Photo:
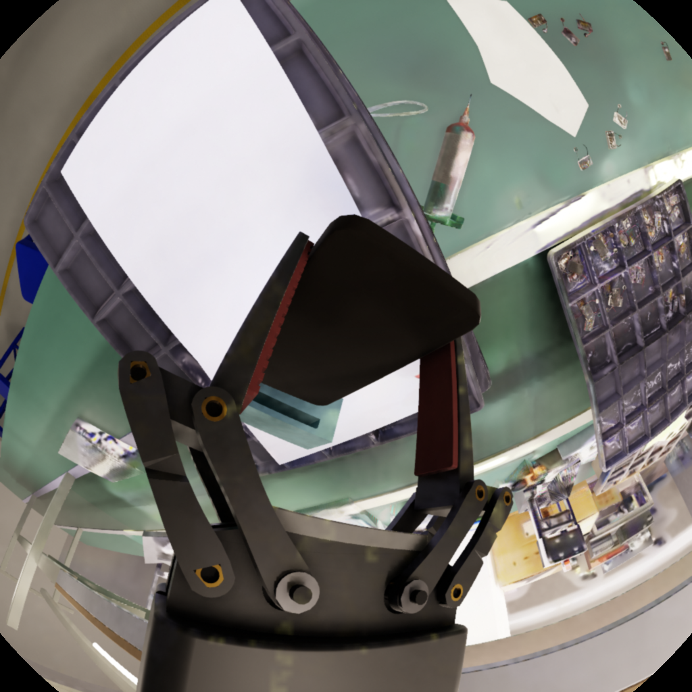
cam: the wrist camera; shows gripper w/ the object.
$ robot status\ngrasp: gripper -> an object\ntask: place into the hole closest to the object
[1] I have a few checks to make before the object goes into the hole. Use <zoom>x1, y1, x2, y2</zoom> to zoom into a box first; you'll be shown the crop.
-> <zoom>120, 180, 480, 540</zoom>
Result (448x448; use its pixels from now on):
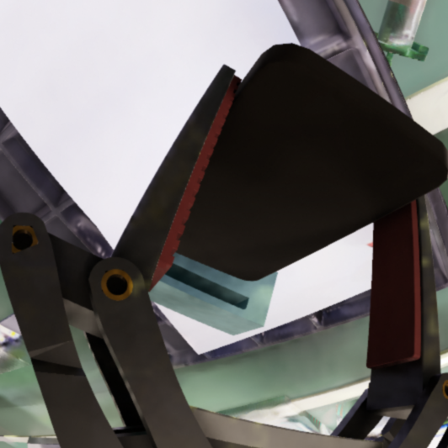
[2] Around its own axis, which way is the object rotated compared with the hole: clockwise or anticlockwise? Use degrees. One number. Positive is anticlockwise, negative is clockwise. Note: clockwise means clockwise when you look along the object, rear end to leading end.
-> 3
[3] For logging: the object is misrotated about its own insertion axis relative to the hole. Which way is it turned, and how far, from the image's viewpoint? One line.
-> counterclockwise 3 degrees
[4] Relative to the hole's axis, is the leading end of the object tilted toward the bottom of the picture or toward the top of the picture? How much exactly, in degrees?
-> Up, 1°
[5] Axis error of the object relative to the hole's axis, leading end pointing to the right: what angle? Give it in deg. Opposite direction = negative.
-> 0
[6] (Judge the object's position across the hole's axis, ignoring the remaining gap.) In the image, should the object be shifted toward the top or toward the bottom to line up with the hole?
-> Toward the bottom
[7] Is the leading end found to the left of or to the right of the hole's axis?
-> Left
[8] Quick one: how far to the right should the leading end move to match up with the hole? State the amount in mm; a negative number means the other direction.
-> 8.7
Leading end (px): (200, 256)
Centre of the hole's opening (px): (198, 282)
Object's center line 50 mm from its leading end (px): (233, 229)
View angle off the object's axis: 25°
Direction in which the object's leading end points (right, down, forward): [-0.50, 0.38, 0.78]
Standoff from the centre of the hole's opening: 25.8 mm
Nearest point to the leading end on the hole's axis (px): (212, 272)
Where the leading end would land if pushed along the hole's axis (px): (187, 268)
